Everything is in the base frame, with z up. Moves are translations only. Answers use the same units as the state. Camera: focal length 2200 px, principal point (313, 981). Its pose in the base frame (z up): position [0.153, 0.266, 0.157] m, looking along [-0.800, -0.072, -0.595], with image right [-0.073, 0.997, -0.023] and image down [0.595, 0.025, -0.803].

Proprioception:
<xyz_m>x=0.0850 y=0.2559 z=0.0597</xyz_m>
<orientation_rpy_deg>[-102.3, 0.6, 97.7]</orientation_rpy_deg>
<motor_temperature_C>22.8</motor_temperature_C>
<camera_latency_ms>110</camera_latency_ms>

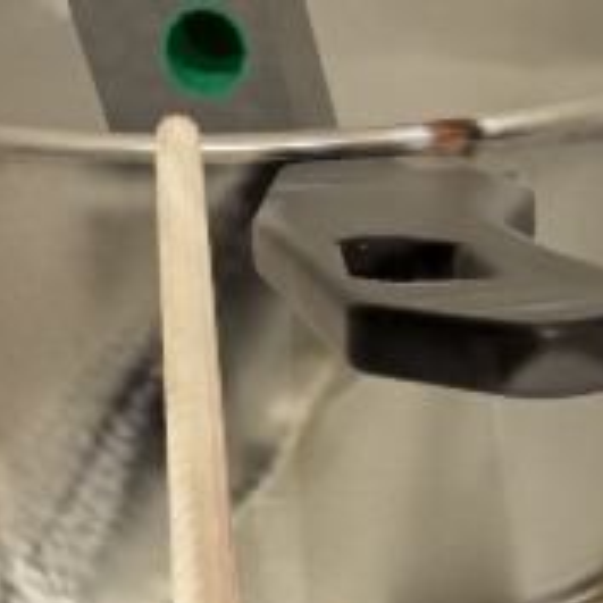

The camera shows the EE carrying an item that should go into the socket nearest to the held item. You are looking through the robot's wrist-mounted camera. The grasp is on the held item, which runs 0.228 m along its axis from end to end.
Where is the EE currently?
x=0.0850 y=0.2559 z=0.0597
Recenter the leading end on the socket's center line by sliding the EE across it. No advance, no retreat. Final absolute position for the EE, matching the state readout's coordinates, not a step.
x=0.0850 y=0.2523 z=0.0548
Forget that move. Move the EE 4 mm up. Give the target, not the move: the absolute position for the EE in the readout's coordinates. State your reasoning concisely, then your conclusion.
Now at x=0.0850 y=0.2559 z=0.0597
Move by x=0.0000 y=0.0000 z=0.0040
x: 0.0850 + 0.0000 = 0.0850
y: 0.2559 + 0.0000 = 0.2559
z: 0.0597 + 0.0040 = 0.0637
Final answer: x=0.0850 y=0.2559 z=0.0637
